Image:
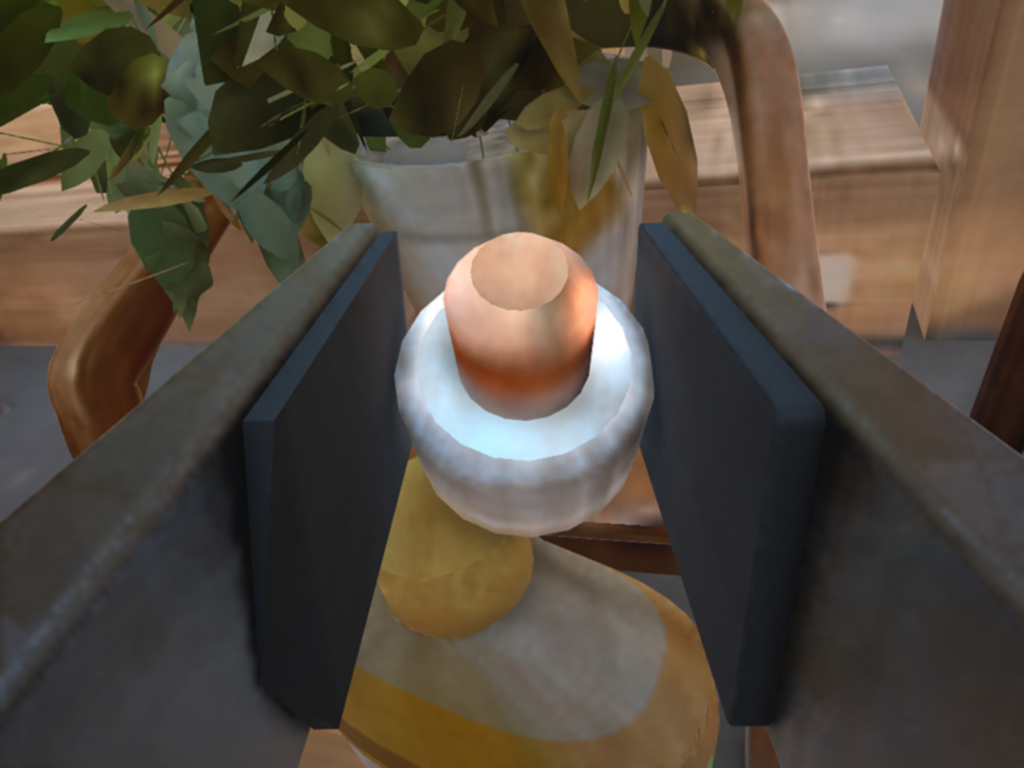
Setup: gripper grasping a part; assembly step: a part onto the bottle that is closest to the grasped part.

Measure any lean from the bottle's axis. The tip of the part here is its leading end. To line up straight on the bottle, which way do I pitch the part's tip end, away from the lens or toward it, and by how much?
Toward the lens, 24°
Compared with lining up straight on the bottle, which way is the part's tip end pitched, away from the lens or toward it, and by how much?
Away from the lens, 24°
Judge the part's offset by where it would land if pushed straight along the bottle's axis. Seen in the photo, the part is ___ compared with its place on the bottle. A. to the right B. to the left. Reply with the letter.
A
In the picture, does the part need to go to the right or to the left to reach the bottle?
It needs to go to the left.
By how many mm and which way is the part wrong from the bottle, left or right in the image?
15.8 mm right
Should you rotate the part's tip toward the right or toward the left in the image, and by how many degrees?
Toward the right, 2°
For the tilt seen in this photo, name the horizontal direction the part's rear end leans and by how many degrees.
Right, 2°
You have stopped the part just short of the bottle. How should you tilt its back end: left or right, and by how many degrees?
Left, 2°
